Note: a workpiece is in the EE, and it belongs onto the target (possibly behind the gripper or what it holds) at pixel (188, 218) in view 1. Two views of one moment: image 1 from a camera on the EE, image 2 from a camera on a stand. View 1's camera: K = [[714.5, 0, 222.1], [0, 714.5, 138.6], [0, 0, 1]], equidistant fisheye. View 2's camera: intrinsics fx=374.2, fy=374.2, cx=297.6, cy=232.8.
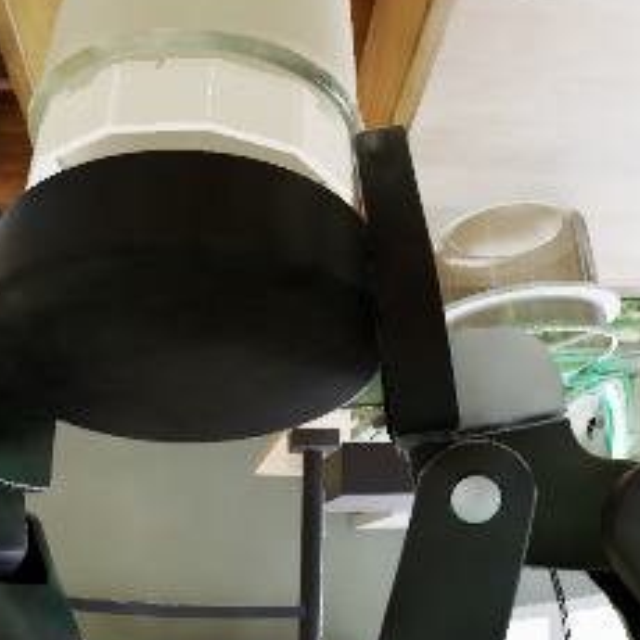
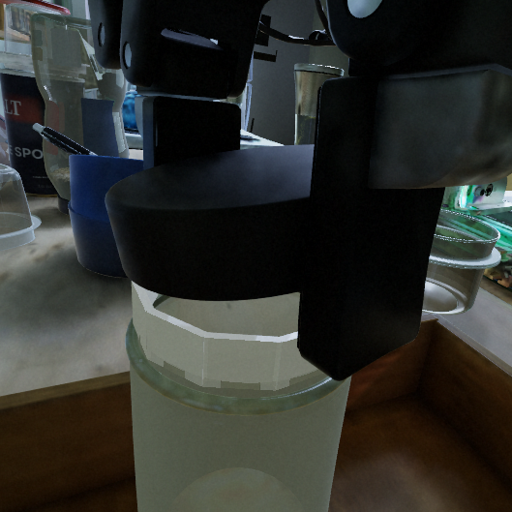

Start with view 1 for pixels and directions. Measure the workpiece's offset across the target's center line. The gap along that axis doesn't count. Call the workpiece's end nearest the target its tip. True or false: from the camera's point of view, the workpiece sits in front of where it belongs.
False

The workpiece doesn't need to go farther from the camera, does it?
No, it doesn't.

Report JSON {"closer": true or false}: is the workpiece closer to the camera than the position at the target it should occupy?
{"closer": false}

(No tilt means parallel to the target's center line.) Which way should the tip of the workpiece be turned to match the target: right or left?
Right

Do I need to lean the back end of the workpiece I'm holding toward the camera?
No.

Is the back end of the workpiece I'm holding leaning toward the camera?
Yes.

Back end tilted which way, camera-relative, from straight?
Toward the camera.
